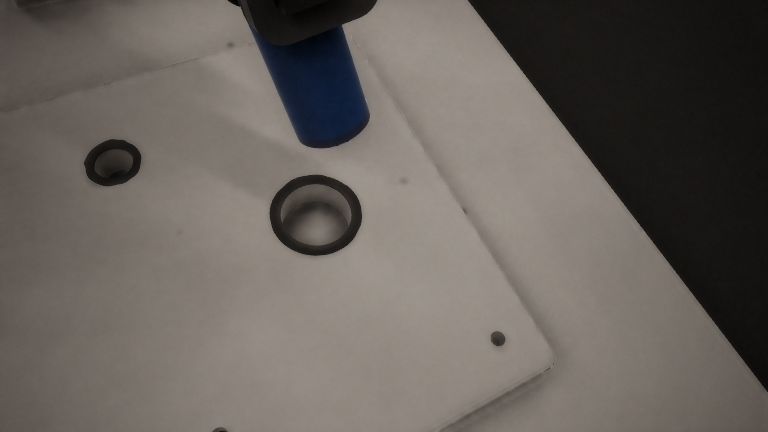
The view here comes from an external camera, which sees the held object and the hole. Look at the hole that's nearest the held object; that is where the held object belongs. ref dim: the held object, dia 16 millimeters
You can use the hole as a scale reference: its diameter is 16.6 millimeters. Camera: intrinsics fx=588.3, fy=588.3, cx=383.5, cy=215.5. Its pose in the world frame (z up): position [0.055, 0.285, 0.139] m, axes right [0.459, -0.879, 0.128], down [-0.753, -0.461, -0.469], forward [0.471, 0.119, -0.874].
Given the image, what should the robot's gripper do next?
Tilt the held object's rear end 22 deg to the right and 19 deg toward the viewer, pivoting on its lower end. Move the held object 2.4 mm to the left and 8.6 mm toward the viewer. Then slide it straight in.
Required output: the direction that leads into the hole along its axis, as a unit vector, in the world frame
[0.00, 0.00, -1.00]
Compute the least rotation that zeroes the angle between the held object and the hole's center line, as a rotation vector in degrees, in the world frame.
[28, -6, 0]
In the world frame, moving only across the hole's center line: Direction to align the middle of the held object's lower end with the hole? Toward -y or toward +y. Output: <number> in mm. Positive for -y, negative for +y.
1.7
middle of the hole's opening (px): (316, 213)
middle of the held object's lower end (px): (333, 125)
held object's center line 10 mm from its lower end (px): (318, 85)
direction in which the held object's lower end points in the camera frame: [0.25, 0.70, 0.67]
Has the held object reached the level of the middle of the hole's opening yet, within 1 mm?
no
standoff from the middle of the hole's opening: 23.3 mm
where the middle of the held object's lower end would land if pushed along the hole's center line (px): (328, 183)
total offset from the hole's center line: 8.9 mm
